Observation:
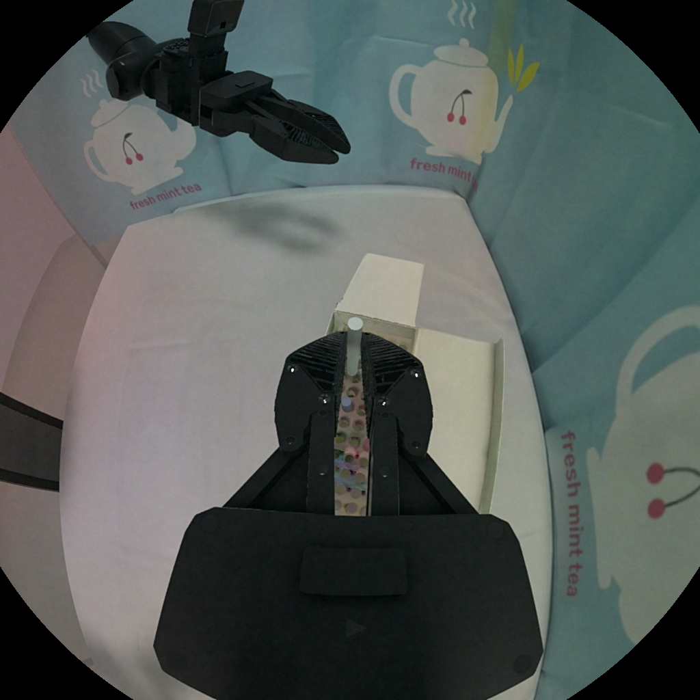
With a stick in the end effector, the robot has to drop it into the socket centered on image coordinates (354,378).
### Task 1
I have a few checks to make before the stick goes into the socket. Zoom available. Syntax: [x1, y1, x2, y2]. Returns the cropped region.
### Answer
[290, 340, 390, 440]
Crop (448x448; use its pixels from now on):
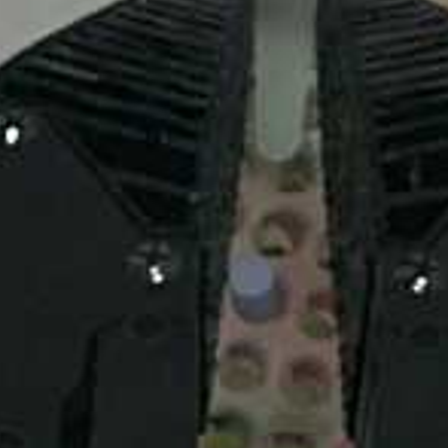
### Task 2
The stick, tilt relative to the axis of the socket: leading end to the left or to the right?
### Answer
left
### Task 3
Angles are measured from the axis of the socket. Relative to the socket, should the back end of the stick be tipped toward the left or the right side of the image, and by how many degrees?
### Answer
Toward the left side, 2 degrees
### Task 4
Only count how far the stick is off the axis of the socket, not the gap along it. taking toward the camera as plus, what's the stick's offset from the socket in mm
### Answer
+5 mm
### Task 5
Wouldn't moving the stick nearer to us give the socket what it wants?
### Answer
No
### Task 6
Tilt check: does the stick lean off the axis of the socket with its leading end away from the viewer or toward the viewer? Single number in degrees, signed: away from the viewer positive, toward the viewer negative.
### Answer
0
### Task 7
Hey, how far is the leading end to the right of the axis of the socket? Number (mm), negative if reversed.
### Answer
-2
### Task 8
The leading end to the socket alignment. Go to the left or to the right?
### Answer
right
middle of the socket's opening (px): [288, 173]
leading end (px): [277, 141]
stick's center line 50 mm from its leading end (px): [286, 5]
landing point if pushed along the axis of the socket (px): [278, 194]
